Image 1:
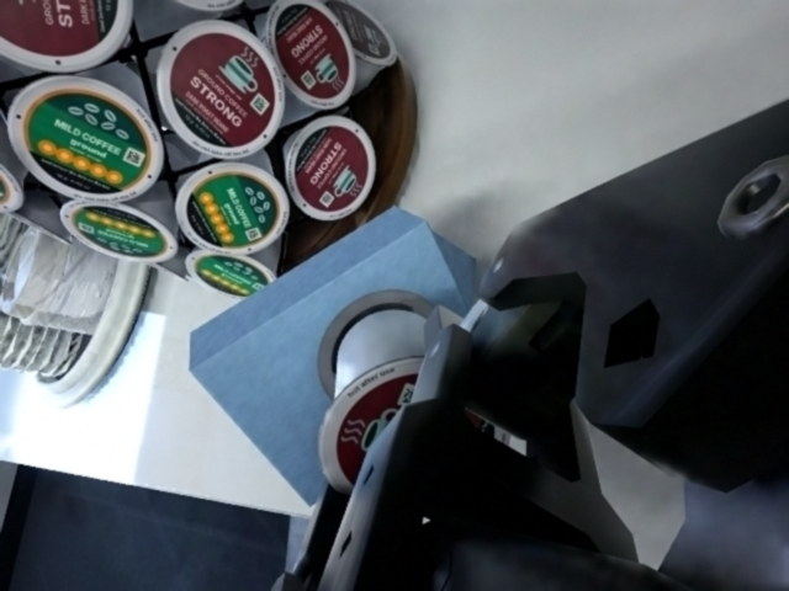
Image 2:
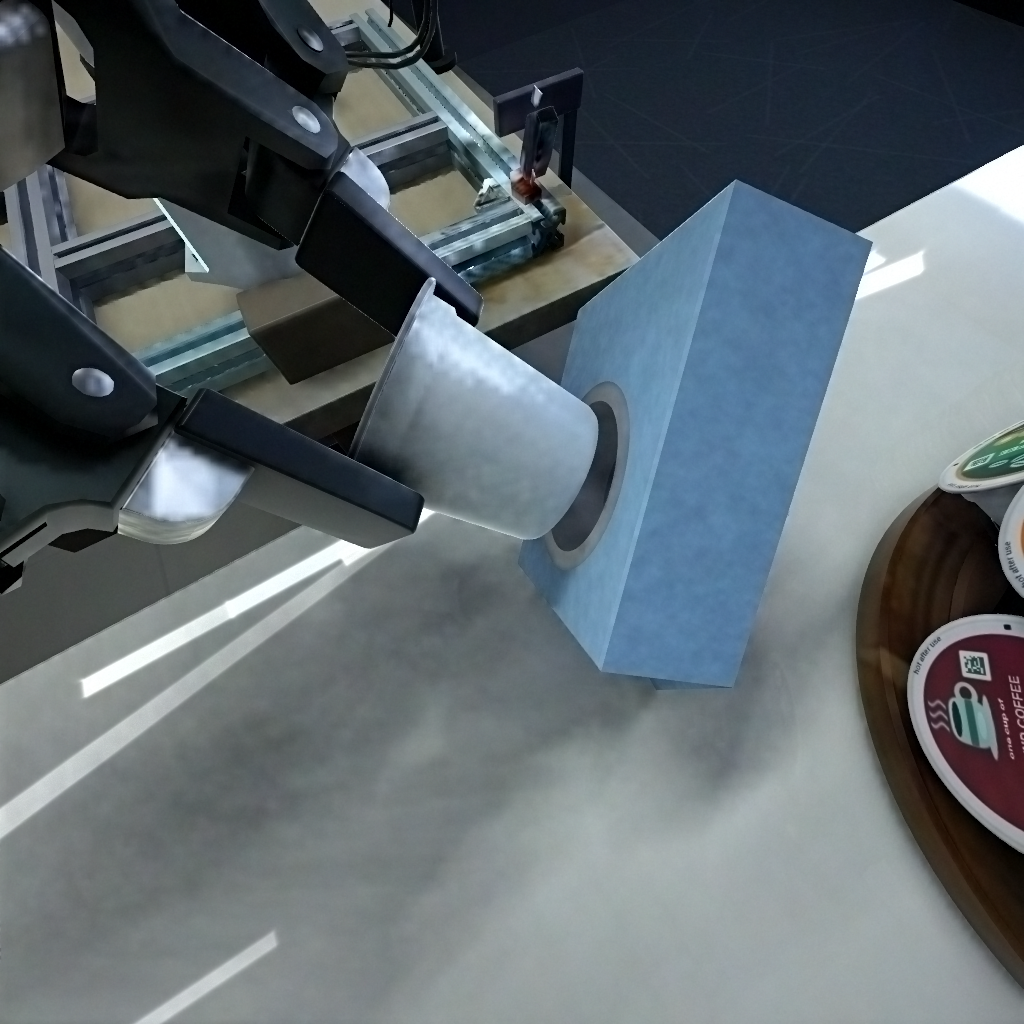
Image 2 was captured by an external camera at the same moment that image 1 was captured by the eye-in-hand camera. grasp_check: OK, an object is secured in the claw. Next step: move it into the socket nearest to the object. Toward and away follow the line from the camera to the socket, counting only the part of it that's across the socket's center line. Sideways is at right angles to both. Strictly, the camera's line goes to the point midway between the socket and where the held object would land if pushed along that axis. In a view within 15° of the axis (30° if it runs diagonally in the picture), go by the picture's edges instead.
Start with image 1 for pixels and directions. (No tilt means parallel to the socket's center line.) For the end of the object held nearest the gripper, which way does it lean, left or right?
left
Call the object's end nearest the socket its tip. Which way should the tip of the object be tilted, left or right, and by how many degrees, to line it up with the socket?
Left, 11 degrees
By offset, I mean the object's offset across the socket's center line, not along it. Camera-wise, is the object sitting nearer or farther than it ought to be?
nearer
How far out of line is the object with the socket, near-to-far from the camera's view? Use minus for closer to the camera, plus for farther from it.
-3 mm
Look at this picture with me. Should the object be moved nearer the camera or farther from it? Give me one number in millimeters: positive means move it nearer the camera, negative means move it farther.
-3 mm
